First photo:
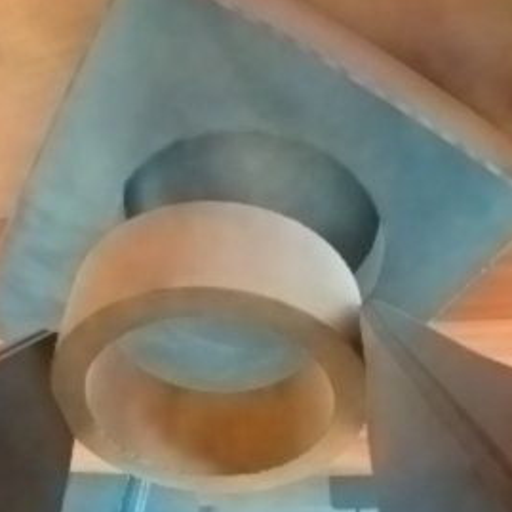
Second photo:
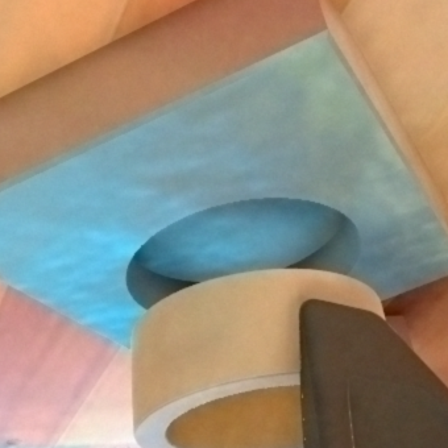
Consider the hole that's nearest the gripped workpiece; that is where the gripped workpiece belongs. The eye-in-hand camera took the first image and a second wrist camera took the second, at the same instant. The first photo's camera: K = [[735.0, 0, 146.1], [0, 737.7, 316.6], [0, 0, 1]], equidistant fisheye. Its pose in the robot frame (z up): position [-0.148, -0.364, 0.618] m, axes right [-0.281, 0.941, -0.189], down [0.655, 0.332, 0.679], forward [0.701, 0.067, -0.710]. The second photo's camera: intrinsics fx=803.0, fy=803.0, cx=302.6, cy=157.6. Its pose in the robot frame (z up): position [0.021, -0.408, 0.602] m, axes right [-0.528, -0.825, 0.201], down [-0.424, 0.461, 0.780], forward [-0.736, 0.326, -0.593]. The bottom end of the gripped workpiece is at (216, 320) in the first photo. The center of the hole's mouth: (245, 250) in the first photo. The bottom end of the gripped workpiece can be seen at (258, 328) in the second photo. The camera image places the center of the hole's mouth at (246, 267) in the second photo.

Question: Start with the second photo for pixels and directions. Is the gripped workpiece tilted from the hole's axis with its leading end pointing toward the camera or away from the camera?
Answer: toward

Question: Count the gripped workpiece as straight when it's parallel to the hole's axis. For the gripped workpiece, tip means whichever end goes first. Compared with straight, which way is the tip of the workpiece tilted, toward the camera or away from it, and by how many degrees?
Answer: Toward the camera, 2°

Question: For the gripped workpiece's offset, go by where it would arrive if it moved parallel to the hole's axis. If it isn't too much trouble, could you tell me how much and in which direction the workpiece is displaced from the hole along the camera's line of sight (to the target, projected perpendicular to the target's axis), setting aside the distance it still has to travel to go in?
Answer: 3.5 mm toward the camera

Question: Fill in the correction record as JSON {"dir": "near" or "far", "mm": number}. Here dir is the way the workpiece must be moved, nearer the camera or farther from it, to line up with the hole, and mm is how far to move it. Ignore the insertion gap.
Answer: {"dir": "far", "mm": 3.5}
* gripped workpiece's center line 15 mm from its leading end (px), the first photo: (208, 406)
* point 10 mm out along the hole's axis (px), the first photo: (239, 294)
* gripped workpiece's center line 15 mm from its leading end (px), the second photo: (270, 422)
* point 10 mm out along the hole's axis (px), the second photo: (256, 319)
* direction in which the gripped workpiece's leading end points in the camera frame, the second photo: [-0.15, -0.81, 0.57]
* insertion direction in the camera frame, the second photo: [-0.20, -0.78, 0.59]
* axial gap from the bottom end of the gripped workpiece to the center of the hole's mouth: 13.2 mm
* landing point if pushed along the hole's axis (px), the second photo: (245, 257)
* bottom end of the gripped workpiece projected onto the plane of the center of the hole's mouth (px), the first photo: (226, 259)

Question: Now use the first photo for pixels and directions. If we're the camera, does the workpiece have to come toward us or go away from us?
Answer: toward us

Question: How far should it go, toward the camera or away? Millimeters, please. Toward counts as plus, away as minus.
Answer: +2.3 mm
